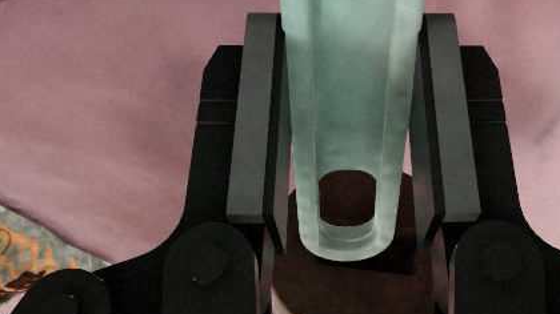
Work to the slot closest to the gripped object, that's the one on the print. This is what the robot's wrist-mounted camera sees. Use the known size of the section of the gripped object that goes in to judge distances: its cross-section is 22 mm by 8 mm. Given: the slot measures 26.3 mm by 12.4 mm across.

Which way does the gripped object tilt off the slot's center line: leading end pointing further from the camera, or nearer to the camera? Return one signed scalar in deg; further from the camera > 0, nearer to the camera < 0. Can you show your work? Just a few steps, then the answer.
If it were straight, the gripped object would be seen about 26° from end-on
It's seen about 36° from end-on
Its back end leans 36 - 26 = 10° further from the camera, so its leading end points nearer to the camera
Answer: -10

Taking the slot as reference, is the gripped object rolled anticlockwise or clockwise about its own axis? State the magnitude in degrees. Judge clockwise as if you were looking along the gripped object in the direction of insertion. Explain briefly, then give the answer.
Across its leading end, its midline runs from (322, 249) to (369, 249)
Matched to the slot, that would run from (322, 246) to (369, 252)
So it's rolled about 8° anticlockwise
Answer: 8° anticlockwise

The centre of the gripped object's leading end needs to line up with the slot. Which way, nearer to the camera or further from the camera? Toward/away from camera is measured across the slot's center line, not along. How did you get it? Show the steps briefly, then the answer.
Leading end at (346, 249), slot at (364, 245)
Gap along the axis ≈ 1.8 mm
Pushed straight in, it lands at (346, 252)
Its miss has a component of 8.3 px nearer to the camera
Scale that way ≈ 3.86 px/mm
Offset = 8.3 / 3.86 = 2.2 mm
Answer: Further

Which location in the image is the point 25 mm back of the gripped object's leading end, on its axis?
(347, 177)

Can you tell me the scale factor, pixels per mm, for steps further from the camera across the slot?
3.8

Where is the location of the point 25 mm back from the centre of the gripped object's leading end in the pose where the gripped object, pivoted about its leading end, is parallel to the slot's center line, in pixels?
(347, 195)

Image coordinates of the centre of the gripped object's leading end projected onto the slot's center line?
(364, 241)
